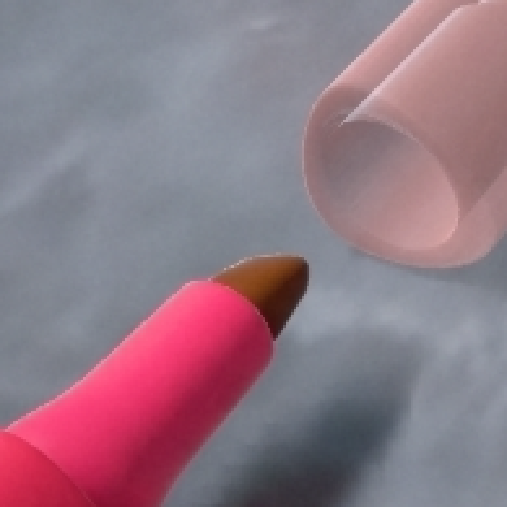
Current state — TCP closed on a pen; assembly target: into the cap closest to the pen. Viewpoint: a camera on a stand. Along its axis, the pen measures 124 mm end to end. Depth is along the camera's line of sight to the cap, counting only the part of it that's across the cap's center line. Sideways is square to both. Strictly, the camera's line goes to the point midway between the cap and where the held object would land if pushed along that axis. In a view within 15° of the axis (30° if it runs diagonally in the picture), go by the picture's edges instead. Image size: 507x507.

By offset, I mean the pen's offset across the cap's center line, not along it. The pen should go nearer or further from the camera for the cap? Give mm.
Further, 1.7 mm.
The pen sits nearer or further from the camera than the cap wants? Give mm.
Nearer, 1.7 mm.
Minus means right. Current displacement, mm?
1.3 mm
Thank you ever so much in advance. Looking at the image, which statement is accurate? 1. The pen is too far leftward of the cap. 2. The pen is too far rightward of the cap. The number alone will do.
1
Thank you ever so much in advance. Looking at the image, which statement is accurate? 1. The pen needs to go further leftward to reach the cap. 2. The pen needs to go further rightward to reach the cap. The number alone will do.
2
